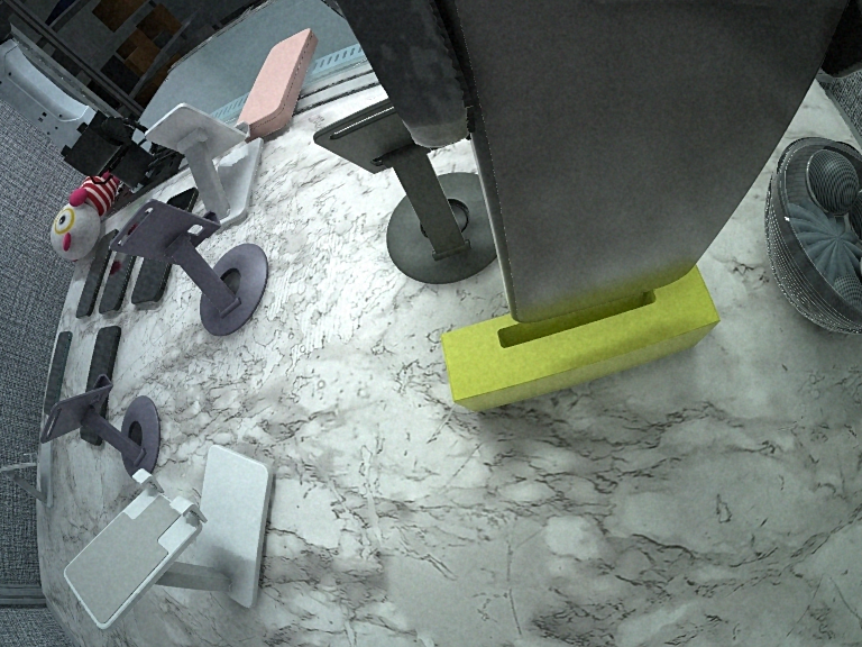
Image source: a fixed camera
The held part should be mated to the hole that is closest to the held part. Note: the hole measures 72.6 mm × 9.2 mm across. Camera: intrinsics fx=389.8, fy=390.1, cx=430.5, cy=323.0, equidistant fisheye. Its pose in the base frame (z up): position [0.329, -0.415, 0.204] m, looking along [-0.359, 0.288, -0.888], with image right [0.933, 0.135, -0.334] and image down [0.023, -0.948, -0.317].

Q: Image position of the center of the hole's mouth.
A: x=578, y=315

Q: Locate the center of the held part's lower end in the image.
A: x=600, y=295

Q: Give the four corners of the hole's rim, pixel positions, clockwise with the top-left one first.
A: x=496, y=330, x=650, y=283, x=657, y=301, x=501, y=349

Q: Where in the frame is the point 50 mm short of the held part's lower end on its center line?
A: x=627, y=227

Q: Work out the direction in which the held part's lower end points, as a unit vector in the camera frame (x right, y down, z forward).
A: [0.25, 0.29, 0.92]

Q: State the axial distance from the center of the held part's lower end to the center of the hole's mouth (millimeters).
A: 21.8 mm

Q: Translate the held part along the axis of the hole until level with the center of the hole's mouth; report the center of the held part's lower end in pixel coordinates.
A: x=596, y=315

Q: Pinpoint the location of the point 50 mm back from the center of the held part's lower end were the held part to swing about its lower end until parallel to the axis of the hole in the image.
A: x=610, y=223

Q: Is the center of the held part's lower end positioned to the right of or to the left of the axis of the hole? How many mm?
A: right, 8.0 mm

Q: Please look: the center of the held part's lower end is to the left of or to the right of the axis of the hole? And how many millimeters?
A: right, 8.0 mm

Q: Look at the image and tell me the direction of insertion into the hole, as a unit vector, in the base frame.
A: [0.00, 0.00, -1.00]

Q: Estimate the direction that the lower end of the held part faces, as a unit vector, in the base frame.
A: [-0.09, 0.02, -1.00]

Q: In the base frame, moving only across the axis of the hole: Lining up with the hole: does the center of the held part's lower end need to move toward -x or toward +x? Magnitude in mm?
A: -x, 8.1 mm

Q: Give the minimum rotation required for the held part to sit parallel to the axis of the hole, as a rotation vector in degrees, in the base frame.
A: [-1, -5, 0]

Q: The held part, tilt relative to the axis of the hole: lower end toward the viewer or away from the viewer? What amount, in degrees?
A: away, 1 degree

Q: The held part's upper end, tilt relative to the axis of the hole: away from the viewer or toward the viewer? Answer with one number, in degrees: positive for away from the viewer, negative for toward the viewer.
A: -1

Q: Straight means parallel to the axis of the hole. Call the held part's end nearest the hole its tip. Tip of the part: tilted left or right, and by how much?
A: Left by 5°

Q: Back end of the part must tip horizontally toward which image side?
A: Left

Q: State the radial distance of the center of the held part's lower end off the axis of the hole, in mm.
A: 8.1 mm
